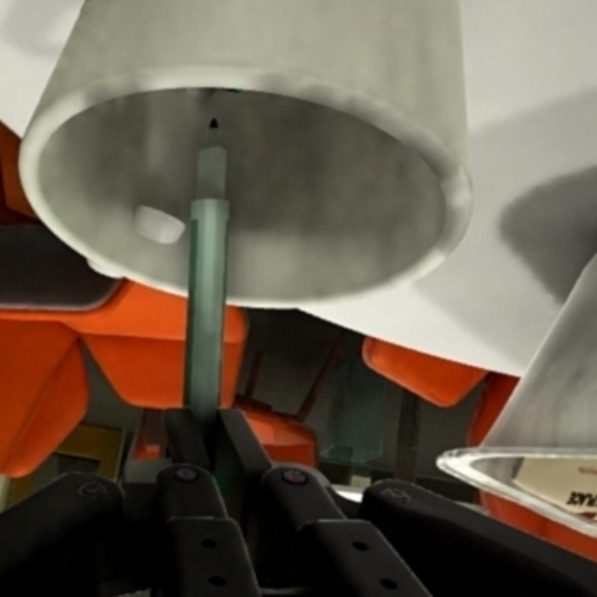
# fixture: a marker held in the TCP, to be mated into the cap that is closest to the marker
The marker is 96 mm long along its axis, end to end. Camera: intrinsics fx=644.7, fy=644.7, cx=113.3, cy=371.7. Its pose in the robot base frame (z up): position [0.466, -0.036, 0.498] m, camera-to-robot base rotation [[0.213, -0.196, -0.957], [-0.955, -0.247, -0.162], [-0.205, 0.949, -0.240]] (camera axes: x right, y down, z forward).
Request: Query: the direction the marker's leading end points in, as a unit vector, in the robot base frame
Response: [0.27, 0.23, -0.94]
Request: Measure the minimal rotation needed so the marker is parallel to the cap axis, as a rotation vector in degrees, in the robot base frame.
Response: [-8, -16, -6]
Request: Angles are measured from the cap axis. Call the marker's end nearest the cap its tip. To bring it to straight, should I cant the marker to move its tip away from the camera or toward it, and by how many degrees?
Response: Tip toward the camera, 14°
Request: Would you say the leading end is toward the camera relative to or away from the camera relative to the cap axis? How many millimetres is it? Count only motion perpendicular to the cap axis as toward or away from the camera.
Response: Hard to tell from this view: somewhere between 6 mm toward and 6 mm away. I'd look again from closer, or from another side.
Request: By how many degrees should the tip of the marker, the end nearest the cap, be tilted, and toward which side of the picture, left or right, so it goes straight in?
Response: 13° to the right
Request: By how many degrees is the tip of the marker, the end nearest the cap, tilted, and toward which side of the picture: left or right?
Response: 13° to the left
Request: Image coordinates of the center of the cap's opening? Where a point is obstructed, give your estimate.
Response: (222, 87)
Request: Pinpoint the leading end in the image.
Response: (214, 118)
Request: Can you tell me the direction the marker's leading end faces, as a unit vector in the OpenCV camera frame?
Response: [0.03, -1.00, -0.07]
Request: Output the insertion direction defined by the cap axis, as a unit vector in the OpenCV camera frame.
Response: [0.23, -0.92, -0.32]
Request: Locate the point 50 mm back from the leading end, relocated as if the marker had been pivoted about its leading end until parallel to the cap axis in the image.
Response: (164, 302)
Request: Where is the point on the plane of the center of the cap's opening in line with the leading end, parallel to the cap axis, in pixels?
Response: (221, 88)
